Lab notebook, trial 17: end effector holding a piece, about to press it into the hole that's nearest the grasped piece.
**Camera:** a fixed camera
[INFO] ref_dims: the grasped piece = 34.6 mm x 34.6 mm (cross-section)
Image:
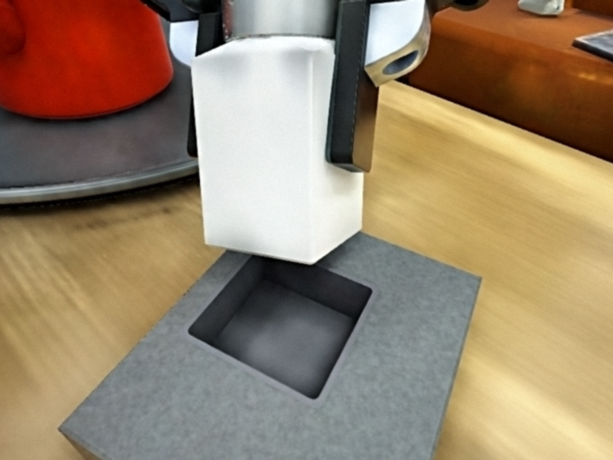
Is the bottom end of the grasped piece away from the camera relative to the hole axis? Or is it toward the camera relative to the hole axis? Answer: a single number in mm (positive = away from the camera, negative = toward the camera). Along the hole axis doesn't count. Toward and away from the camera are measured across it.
15.4

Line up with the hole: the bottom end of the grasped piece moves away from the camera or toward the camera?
Toward

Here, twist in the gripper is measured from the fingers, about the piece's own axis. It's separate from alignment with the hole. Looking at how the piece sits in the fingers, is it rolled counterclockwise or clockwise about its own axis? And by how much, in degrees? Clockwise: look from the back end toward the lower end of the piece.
Clockwise, 6°

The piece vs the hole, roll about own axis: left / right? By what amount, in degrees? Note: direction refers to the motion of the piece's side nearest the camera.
Left, 1°

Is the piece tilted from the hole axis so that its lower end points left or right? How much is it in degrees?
Right, 3°

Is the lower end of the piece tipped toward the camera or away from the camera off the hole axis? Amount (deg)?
Toward, 27°

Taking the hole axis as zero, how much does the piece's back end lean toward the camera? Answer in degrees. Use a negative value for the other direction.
-27

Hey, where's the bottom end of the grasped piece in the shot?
(287, 238)

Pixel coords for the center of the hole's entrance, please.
(285, 309)

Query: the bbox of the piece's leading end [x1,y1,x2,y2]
[203, 218, 362, 267]

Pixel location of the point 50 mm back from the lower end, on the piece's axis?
(283, 56)

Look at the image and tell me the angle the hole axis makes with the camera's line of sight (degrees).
36°

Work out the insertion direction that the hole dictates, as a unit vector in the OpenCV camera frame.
[-0.05, 0.72, 0.69]

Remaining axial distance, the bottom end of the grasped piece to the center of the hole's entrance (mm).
14.3 mm

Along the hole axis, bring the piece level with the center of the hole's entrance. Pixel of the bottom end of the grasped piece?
(286, 270)

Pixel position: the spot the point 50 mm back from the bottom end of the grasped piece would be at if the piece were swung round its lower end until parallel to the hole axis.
(292, 71)

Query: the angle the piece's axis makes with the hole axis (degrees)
27°
